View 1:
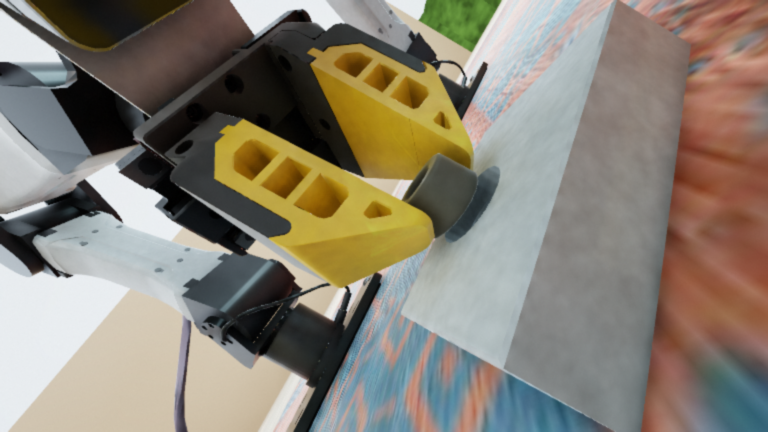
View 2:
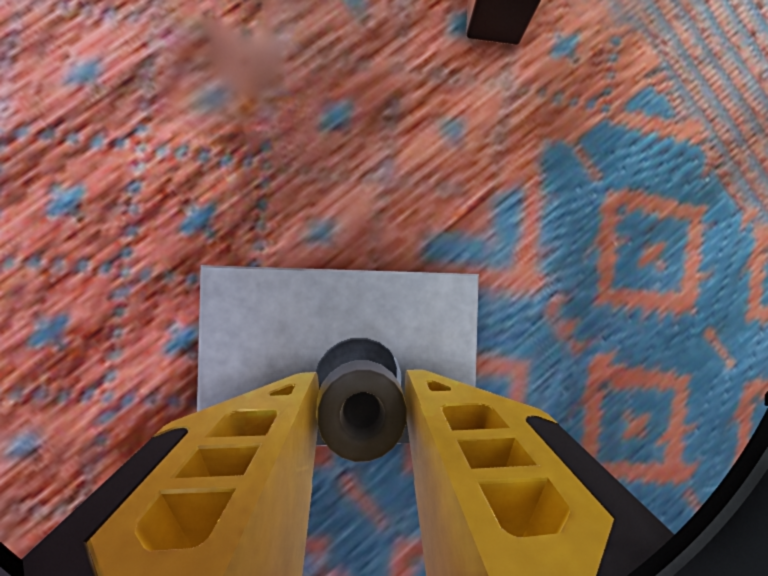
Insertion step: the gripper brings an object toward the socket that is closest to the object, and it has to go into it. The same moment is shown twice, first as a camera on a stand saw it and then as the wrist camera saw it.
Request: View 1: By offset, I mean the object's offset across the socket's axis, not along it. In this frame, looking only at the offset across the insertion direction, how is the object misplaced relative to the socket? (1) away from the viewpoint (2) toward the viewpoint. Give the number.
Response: 1
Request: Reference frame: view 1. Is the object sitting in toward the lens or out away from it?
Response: out
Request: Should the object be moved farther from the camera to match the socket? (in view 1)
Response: No
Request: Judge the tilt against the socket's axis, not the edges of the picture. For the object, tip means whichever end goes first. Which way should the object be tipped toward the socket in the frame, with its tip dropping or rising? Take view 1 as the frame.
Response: rising
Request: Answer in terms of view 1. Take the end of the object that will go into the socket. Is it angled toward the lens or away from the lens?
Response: Away from the lens
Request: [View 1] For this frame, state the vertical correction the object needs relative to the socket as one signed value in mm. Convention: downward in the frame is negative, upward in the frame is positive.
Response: +3.4 mm
